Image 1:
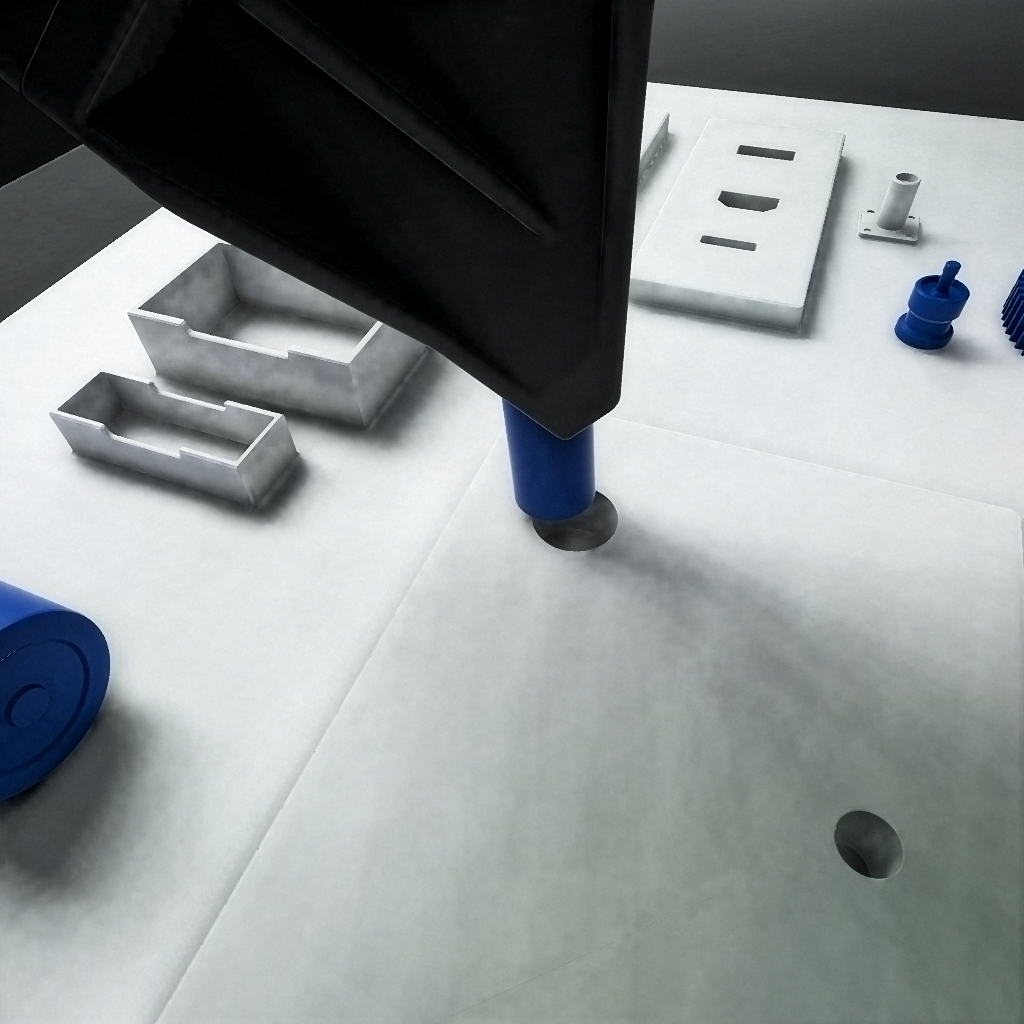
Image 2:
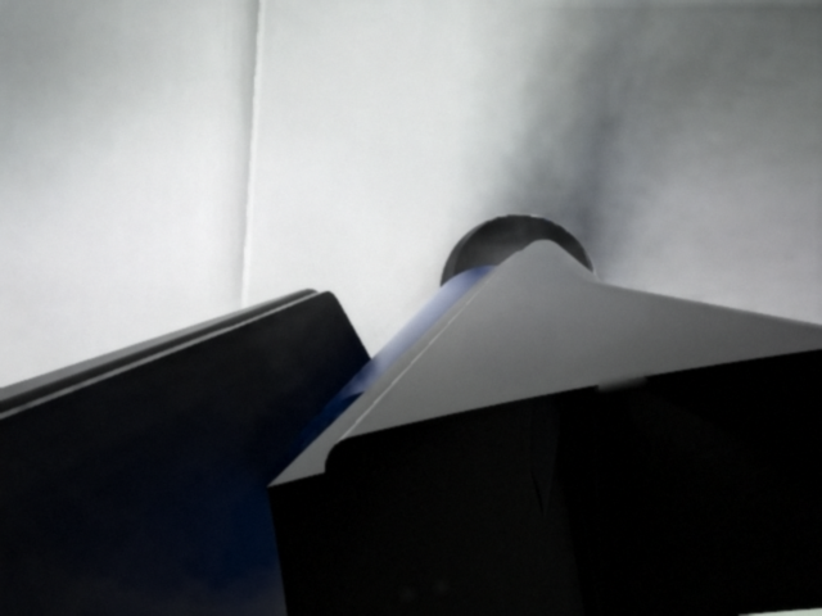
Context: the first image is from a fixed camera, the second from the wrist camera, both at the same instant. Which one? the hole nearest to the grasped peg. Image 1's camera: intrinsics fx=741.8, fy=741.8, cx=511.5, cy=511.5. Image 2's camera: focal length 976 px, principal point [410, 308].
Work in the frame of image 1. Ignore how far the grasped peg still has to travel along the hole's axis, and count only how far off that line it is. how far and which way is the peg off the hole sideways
4.1 mm left
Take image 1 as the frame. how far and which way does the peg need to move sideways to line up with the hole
4.1 mm right
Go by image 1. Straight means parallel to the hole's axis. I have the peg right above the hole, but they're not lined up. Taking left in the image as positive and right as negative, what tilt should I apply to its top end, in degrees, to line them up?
-4°
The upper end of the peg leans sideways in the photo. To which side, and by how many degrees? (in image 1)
Left, 4°
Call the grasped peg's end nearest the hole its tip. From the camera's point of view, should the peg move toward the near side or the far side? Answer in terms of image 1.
Toward the near side.
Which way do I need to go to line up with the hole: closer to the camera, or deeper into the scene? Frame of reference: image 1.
Closer to the camera.
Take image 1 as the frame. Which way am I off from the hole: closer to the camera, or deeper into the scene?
Deeper into the scene.
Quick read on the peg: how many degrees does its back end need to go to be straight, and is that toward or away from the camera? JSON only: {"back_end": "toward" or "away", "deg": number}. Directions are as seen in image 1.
{"back_end": "toward", "deg": 4}
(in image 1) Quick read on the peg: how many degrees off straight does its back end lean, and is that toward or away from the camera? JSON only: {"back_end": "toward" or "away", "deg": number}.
{"back_end": "away", "deg": 4}
